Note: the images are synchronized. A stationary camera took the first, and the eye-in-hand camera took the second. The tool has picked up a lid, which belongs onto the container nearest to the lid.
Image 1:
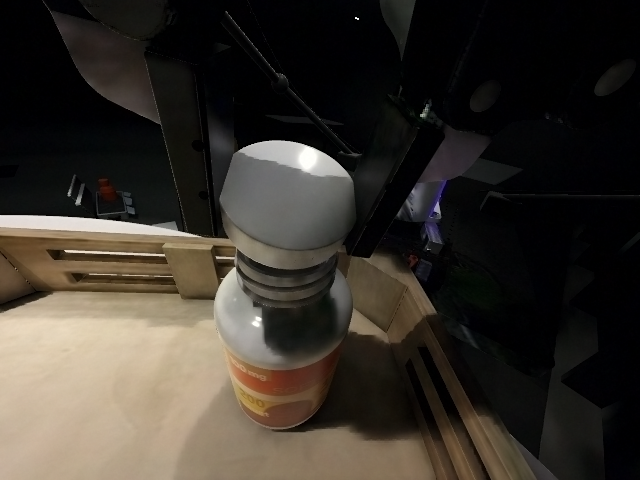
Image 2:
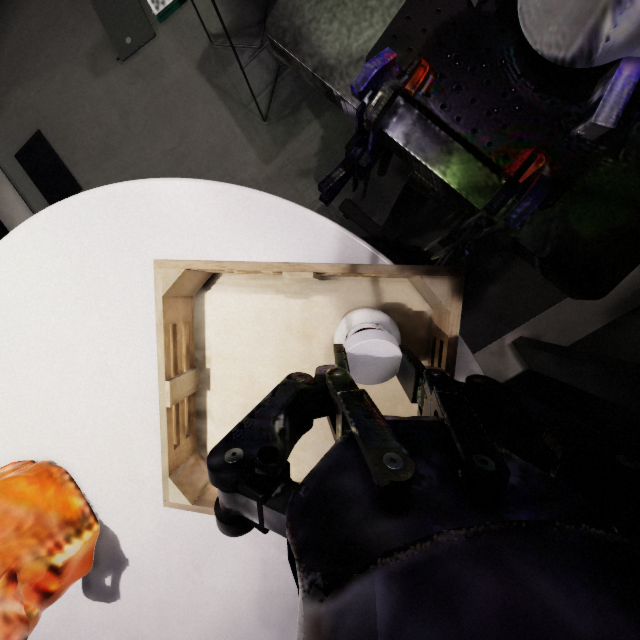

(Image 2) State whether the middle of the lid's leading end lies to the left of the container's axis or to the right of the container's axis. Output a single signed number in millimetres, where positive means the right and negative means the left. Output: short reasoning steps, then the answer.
Leading end at (369, 352), container at (368, 348)
Gap along the axis ≈ 12.6 mm
Pushed straight on, it lands at (368, 348)
Its miss has a component of 0.0 px to the left
Scale that way ≈ 1.37 px/mm
Offset = 0.0 / 1.37 = 0.0 mm
So: 0.0
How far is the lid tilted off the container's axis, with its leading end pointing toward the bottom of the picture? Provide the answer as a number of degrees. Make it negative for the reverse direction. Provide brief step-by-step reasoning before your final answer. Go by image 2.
Leading end at (369, 352)
10 mm back along its center line: (372, 362)
If it were straight, that would be at (370, 356)
The difference has a component of 6.4 px toward the bottom of the picture
At about 1.5 px/mm, that's 6.4 / 1.5 = 4.3 mm
Its tail end leans asin(4.3 / 10) = 25° that way, so its leading end points toward the top of the picture
So: -25
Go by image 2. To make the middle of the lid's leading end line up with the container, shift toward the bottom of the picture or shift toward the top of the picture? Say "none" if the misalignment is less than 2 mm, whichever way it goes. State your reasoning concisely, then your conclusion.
Leading end at (369, 352), container at (368, 348)
Gap along the axis ≈ 12.6 mm
Pushed straight on, it lands at (368, 348)
Its miss has a component of 0.4 px toward the bottom of the picture
Scale that way ≈ 1.32 px/mm
Offset = 0.4 / 1.32 = 0.3 mm
So: none
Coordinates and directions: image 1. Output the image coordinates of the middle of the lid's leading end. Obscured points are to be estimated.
(288, 211)
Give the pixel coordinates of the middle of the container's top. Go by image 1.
(287, 242)
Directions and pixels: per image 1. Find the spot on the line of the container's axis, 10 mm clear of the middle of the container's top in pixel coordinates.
(288, 218)
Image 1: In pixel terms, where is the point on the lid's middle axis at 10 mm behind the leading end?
(293, 190)
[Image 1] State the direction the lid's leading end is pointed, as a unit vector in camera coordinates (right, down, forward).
[-0.25, 0.49, 0.84]
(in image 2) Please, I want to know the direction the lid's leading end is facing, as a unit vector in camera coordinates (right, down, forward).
[0.01, -0.53, 0.85]
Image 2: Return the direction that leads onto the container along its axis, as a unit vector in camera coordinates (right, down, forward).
[0.14, -0.11, 0.98]
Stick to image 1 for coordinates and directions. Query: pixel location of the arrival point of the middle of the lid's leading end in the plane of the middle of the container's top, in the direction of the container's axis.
(287, 243)
